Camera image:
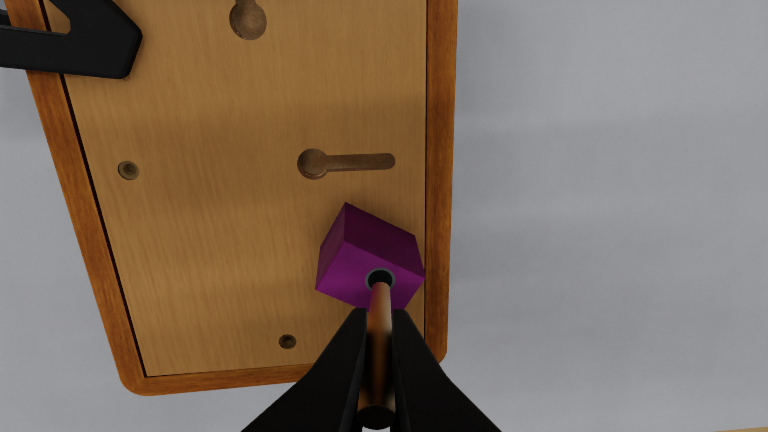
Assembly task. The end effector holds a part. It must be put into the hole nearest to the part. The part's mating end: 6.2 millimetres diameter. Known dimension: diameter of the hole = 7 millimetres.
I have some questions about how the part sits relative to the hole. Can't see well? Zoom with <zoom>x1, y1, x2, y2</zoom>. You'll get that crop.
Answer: <zoom>300, 240, 450, 390</zoom>
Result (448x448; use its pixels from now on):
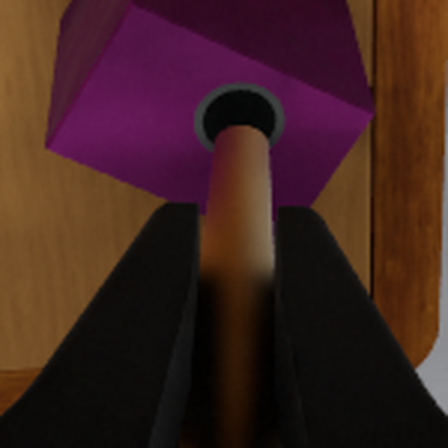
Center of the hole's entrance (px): (239, 121)
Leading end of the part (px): (241, 147)
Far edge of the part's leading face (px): (243, 169)
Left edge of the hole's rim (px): (202, 125)
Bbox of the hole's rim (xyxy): [202, 90, 276, 152]
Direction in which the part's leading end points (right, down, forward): [0.02, -0.49, 0.87]
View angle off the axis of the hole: 33°
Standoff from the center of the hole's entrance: 5.5 mm
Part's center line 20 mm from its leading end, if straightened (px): (255, 290)
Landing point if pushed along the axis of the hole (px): (238, 114)

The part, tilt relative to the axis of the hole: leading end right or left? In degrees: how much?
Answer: 5° right

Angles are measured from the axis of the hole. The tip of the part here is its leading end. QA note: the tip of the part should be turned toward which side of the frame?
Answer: Left

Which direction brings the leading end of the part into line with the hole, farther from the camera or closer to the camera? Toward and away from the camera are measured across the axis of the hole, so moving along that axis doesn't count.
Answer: Farther

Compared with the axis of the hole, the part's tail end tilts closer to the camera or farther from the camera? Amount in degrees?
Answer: 4° farther

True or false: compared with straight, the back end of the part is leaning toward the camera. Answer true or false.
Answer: false
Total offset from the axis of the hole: 0.8 mm
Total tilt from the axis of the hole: 6°
